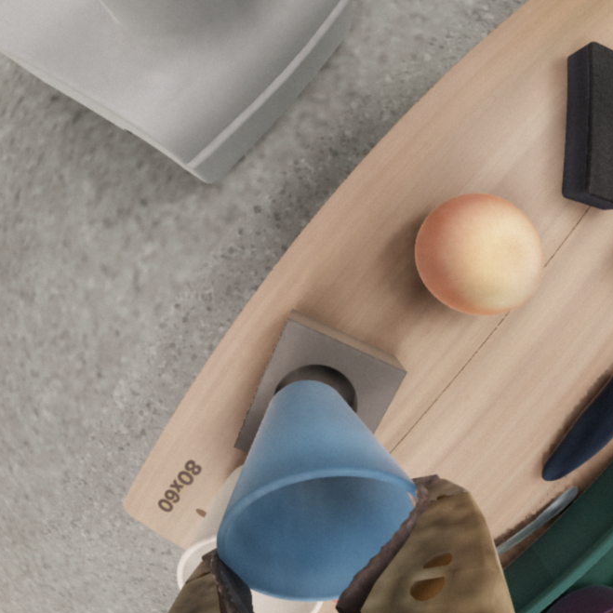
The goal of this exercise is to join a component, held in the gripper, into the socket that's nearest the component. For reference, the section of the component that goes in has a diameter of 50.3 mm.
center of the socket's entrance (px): (315, 405)
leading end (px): (306, 411)
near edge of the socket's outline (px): (316, 364)
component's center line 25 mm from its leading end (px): (310, 440)
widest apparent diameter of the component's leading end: 75 px
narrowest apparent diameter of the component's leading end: 61 px
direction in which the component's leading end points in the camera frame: [-0.21, -0.51, 0.84]
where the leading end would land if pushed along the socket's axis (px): (306, 399)
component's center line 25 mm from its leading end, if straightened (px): (305, 430)
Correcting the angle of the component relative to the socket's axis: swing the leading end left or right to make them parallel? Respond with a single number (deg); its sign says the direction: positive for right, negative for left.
6
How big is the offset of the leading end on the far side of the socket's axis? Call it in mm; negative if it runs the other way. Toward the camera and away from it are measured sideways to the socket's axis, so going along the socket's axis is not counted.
-3.7
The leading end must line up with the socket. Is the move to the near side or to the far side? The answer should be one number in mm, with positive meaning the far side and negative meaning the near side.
3.7
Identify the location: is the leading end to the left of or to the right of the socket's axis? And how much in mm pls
left, 5.1 mm
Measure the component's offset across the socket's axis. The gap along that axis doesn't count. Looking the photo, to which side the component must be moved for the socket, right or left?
Right
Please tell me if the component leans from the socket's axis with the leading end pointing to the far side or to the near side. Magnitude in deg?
near side, 13°
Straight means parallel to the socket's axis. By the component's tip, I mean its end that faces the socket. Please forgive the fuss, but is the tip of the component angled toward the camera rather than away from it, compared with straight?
Yes
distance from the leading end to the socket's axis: 6.3 mm
